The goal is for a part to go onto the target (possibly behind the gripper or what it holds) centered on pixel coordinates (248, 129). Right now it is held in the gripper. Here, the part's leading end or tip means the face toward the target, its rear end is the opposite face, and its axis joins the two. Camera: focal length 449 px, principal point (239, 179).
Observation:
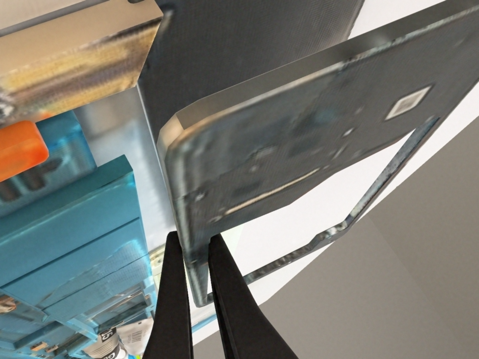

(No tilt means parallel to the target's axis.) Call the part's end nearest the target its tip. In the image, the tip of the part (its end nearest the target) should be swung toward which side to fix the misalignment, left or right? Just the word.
left
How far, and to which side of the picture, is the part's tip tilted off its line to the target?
2.9° to the right
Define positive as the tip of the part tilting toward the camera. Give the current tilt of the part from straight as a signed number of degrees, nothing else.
-3.9
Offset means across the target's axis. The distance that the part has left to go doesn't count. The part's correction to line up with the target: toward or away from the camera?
Away
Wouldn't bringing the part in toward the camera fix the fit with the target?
No
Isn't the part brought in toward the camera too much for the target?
Yes
